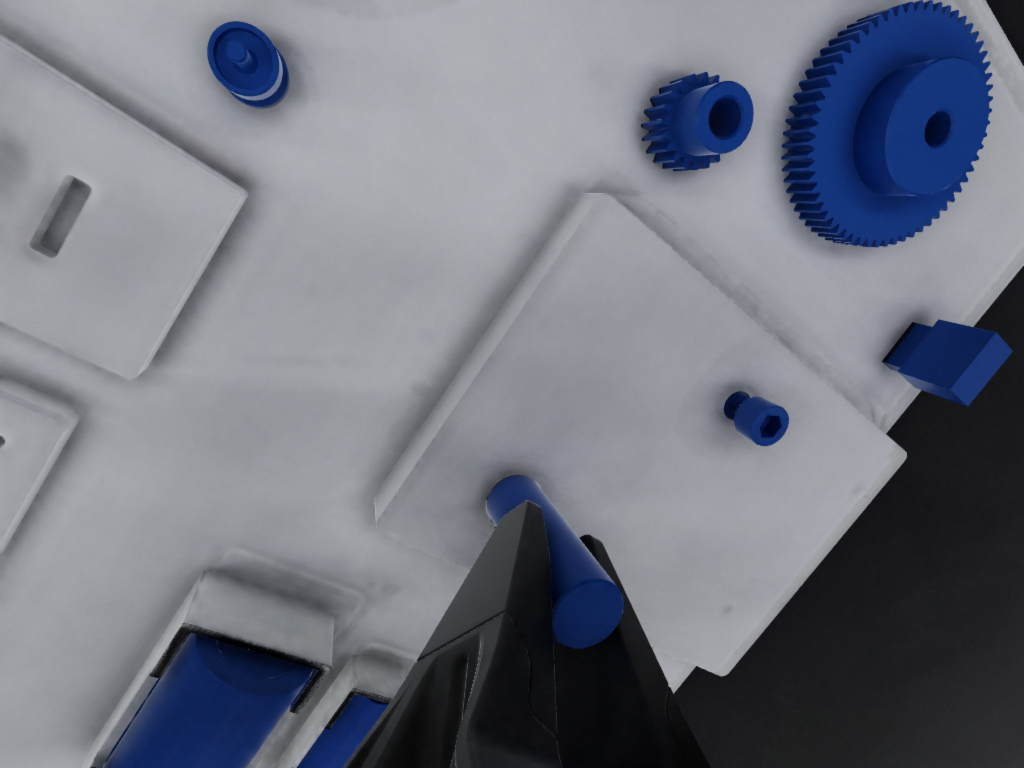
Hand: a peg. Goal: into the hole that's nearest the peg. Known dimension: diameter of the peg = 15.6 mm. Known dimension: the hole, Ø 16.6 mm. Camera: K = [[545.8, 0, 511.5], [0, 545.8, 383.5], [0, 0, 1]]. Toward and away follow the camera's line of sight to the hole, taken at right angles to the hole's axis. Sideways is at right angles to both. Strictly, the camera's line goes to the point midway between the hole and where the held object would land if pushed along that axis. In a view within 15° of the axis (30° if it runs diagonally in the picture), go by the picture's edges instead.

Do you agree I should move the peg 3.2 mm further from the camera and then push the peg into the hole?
Not yet. Tilt the peg's rear end 3° to the left and 3° further from the camera, pivoting on its leading end. Then make that move, and guide it straight in.
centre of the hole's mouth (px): [514, 502]
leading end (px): [513, 500]
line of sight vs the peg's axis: 32°
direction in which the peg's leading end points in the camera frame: [-0.29, -0.26, 0.92]
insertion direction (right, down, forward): [-0.26, -0.33, 0.91]
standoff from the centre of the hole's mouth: 3.3 mm
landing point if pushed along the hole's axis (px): [510, 494]
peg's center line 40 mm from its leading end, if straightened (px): [564, 599]
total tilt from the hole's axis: 4°
